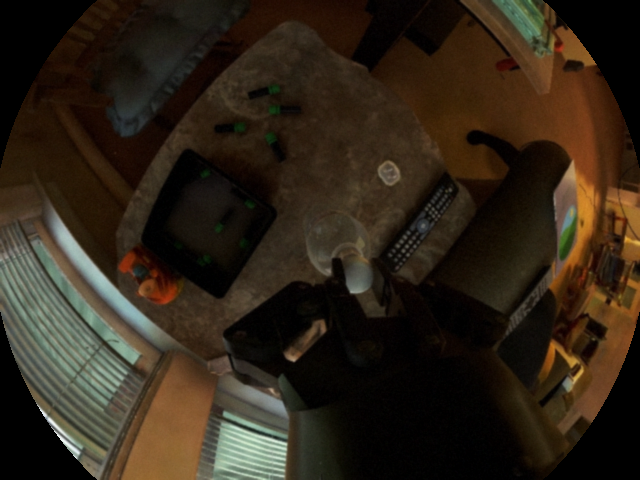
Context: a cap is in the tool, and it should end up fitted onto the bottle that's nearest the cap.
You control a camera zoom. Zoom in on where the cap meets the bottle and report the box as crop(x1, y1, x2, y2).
crop(300, 220, 400, 320)
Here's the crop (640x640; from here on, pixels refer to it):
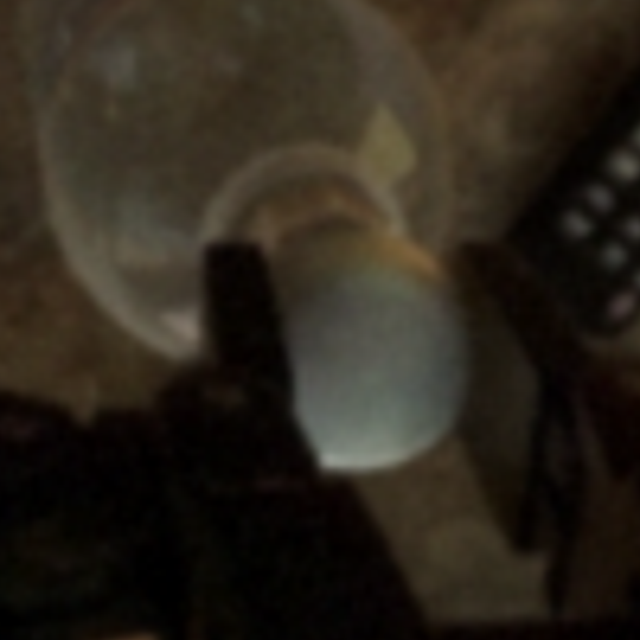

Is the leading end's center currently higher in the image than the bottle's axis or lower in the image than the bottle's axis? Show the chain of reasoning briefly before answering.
Leading end at [352, 336], bottle at [329, 282]
Gap along the axis ≈ 9.4 mm
Pushed straight on, it lands at [333, 308]
Its miss has a component of 25.7 px toward the bottom of the picture
Scale that way ≈ 7.43 px/mm
Offset = 25.7 / 7.43 = 3.5 mm
Final answer: lower

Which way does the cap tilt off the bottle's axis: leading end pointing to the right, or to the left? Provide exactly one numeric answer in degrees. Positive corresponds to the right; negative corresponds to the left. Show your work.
Leading end at [352, 336]
10 mm back along its center line: [366, 368]
If it were straight, that would be at [374, 370]
The difference has a component of 8.4 px to the left
At about 8.46 px/mm, that's 8.4 / 8.46 = 1.0 mm
Its rear end leans asin(1.0 / 10) = 6° that way, so its leading end points to the right
Final answer: 6

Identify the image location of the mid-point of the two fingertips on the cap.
[351, 317]

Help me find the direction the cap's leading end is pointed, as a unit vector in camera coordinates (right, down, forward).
[-0.01, -0.22, 0.98]

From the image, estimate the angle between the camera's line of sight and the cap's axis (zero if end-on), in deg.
23°

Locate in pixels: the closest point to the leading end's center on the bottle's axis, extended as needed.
[348, 310]

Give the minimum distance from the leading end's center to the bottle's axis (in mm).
3.5 mm
